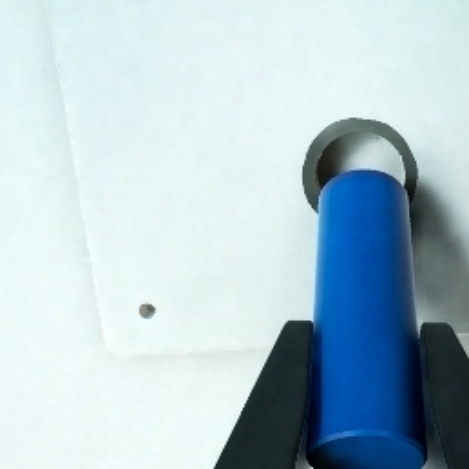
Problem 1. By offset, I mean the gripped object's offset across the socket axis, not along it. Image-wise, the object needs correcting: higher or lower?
Higher

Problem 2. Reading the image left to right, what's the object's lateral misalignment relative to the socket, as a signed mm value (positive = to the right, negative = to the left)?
+0.7 mm

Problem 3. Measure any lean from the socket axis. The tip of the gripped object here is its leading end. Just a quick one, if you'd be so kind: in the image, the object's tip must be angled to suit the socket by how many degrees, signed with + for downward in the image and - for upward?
+35°

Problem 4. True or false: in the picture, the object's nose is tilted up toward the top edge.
True

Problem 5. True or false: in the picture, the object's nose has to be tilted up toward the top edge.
False
